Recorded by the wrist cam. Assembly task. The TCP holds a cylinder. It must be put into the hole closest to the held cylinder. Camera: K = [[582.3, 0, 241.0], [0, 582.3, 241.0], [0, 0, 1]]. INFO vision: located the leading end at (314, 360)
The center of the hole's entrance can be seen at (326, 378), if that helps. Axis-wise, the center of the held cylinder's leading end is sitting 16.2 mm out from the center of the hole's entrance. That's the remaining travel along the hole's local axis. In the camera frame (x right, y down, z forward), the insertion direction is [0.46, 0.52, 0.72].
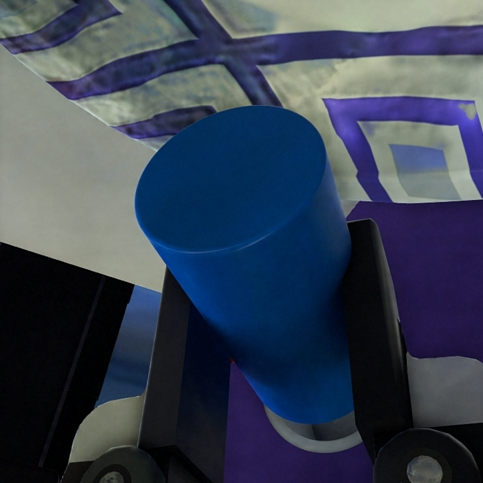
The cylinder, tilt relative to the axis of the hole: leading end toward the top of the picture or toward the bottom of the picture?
Down
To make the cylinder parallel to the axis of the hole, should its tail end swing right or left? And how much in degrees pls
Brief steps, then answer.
Leading end at (314, 360)
50 mm back along its center line: (245, 215)
If it were straight, that would be at (198, 243)
The difference has a component of 46.9 px right
At about 5.84 px/mm, that's 46.9 / 5.84 = 8.0 mm
Its tail end leans asin(8.0 / 50) = 9° that way, so its leading end points left
=> 9° left
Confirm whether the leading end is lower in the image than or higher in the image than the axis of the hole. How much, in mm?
2.3 mm lower
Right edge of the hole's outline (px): (386, 367)
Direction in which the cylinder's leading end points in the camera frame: [0.31, 0.60, 0.73]
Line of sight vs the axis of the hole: 29°
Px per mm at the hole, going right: 3.9
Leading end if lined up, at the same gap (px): (301, 353)
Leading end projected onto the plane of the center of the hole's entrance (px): (339, 385)
